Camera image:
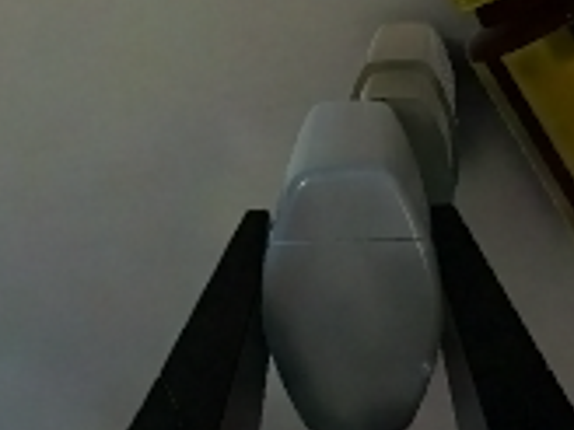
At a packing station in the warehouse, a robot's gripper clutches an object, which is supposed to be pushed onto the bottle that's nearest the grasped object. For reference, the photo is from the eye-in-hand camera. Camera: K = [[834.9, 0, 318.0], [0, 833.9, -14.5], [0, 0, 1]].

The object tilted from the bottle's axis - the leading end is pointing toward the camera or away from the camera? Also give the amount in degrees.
away, 1.1 deg

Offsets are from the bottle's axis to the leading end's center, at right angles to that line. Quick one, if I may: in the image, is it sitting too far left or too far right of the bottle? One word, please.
left

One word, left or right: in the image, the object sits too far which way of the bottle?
left

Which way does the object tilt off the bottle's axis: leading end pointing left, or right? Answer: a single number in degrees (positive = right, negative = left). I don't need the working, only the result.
-4.5

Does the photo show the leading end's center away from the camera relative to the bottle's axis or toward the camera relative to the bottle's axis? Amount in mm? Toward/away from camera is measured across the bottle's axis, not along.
away, 3.9 mm
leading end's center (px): (354,205)
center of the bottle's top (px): (396,188)
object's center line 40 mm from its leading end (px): (352,292)
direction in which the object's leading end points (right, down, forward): [0.05, -0.10, 0.99]
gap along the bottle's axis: 4.6 mm
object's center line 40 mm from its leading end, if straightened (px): (333,292)
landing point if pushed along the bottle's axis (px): (356,197)
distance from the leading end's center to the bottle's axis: 9.0 mm
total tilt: 4.6 deg
